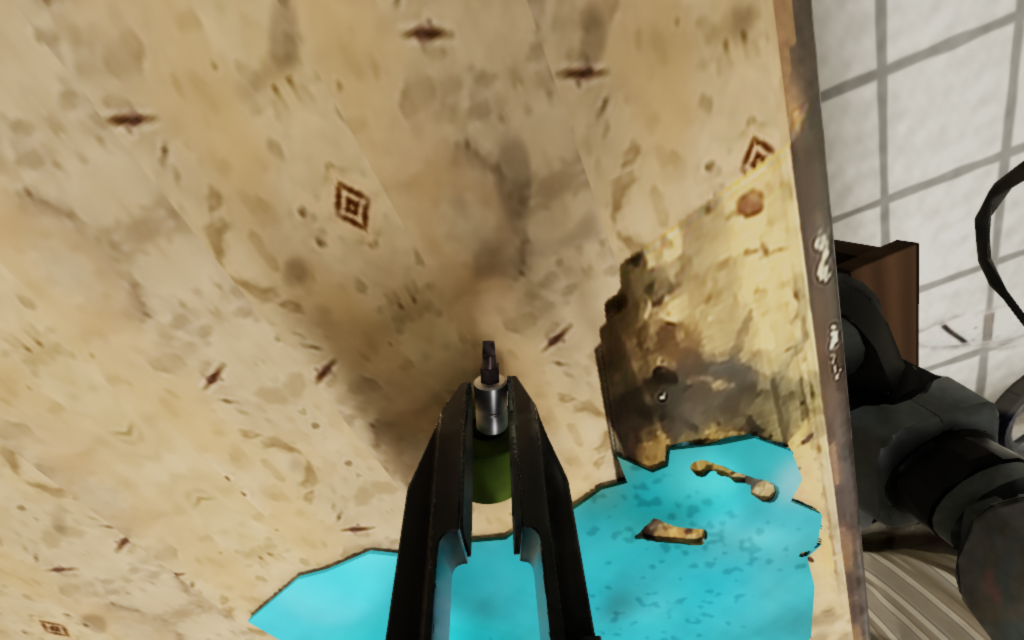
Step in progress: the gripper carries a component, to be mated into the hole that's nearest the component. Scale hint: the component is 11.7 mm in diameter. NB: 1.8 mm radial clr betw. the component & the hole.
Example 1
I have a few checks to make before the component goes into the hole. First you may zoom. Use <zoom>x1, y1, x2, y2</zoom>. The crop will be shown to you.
<zoom>410, 300, 600, 490</zoom>
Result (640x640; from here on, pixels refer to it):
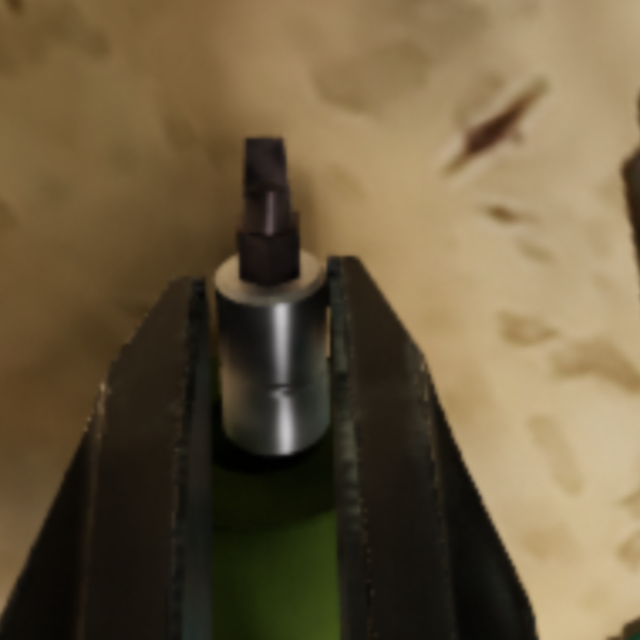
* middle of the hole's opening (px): (261,428)
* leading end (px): (276,423)
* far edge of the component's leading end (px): (274,391)
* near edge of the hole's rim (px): (263,474)
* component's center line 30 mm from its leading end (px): (266,182)
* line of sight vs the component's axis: 52.5°
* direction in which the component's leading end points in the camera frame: [0.02, 0.93, 0.35]
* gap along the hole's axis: 2.9 mm
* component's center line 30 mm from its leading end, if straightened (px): (264,184)
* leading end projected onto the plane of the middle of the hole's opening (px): (277,444)
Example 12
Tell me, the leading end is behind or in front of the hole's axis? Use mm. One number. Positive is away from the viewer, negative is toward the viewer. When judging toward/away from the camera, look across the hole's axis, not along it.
-3.1
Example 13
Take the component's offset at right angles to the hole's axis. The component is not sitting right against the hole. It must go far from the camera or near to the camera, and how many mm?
Far from the camera, by 3.1 mm.
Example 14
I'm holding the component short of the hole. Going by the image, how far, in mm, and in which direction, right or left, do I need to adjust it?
1.7 mm, left
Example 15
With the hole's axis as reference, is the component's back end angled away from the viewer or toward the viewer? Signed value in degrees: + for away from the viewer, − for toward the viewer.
0.9
